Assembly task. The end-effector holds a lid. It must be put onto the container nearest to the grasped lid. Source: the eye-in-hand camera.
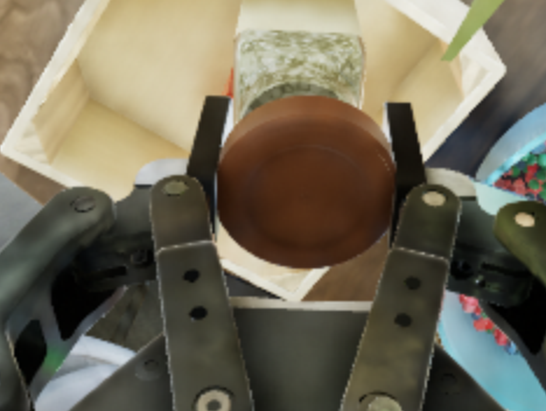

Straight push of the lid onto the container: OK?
Not yet. Shift the lid 2.3 mm to the left and 5.7 mm away from the viewer. Then guide it straight on.
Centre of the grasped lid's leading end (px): [306, 172]
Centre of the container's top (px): [297, 137]
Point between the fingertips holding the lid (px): [308, 124]
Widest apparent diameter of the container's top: 126 px
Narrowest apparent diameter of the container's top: 109 px
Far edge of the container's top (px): [297, 190]
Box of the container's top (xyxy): [234, 79, 361, 189]
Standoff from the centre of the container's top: 27.8 mm
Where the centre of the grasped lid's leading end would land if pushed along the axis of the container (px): [305, 119]
